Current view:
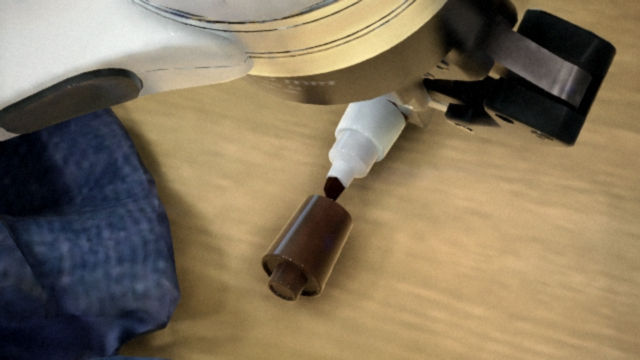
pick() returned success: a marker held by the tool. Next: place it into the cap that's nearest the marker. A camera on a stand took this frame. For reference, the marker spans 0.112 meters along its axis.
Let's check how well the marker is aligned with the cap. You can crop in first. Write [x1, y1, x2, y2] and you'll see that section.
[230, 110, 380, 260]
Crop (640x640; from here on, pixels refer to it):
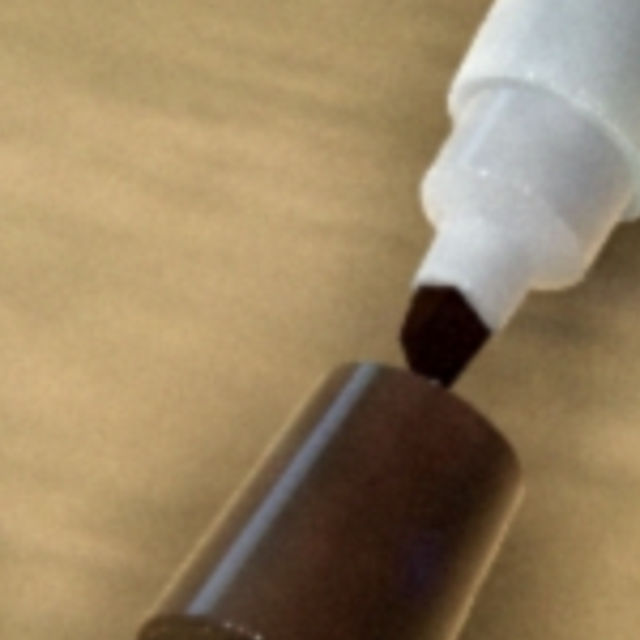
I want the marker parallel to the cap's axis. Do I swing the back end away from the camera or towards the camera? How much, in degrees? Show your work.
Leading end at (414,388)
30 mm back along its center line: (618,48)
If it were straight, that would be at (617,46)
The difference has a component of 0.8 px away from the camera
At about 7.27 px/mm, that's 0.8 / 7.27 = 0.1 mm
Its back end leans asin(0.1 / 30) = 0° that way
Answer: 0 degrees
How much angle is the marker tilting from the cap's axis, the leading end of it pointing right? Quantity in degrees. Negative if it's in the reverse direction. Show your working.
Leading end at (414,388)
30 mm back along its center line: (618,48)
If it were straight, that would be at (617,46)
The difference has a component of 1.2 px right
At about 14.85 px/mm, that's 1.2 / 14.85 = 0.1 mm
Its back end leans asin(0.1 / 30) = 0° that way
Answer: 0
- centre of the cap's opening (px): (422,434)
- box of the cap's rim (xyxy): [328, 366, 517, 501]
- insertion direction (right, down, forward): [-0.46, 0.76, -0.46]
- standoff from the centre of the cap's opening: 2.8 mm
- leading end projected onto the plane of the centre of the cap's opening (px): (394,421)
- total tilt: 0 degrees
